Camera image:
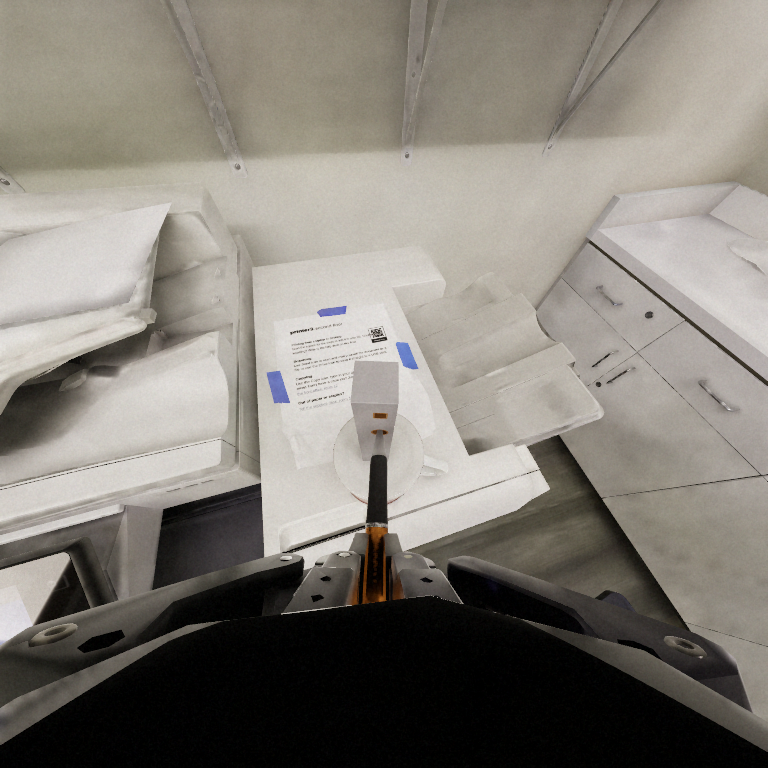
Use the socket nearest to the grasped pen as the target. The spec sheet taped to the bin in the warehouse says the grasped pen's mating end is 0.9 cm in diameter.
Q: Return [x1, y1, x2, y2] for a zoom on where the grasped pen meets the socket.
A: [330, 420, 430, 520]
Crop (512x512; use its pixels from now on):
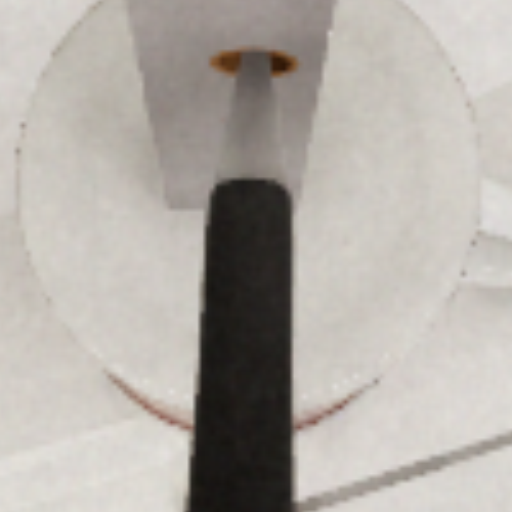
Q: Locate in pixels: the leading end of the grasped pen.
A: (255,54)
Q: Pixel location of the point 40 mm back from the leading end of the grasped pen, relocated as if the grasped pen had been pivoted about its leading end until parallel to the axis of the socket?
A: (243,392)
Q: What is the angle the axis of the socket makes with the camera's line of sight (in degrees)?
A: 71°
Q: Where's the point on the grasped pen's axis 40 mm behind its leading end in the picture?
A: (244,385)
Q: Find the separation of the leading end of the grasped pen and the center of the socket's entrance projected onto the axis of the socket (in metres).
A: 0.000 m
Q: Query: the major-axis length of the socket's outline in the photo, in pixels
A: 73 px
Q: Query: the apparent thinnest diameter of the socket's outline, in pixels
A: 24 px
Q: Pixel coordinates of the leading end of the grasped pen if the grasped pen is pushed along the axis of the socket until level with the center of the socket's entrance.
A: (255,52)
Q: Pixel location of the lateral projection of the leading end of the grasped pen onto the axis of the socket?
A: (254,65)
